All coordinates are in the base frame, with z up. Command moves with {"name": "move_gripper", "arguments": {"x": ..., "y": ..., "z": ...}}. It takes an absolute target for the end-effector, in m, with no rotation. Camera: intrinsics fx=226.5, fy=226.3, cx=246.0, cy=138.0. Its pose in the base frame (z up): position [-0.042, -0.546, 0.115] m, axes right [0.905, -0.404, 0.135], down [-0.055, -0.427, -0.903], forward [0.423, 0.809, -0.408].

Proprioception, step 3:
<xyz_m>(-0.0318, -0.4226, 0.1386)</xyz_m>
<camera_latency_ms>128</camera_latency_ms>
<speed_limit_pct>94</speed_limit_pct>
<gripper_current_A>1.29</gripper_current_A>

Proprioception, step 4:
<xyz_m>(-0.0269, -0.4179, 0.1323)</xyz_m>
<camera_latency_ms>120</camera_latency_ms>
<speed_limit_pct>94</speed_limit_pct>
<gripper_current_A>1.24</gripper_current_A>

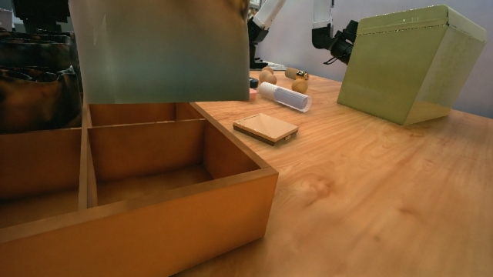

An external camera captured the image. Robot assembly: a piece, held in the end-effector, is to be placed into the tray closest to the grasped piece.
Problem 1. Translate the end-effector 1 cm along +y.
{"name": "move_gripper", "arguments": {"x": -0.0269, "y": -0.4079, "z": 0.1323}}
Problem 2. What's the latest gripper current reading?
1.24 A
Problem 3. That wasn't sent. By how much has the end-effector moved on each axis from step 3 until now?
(0.0049, 0.0047, -0.0063)
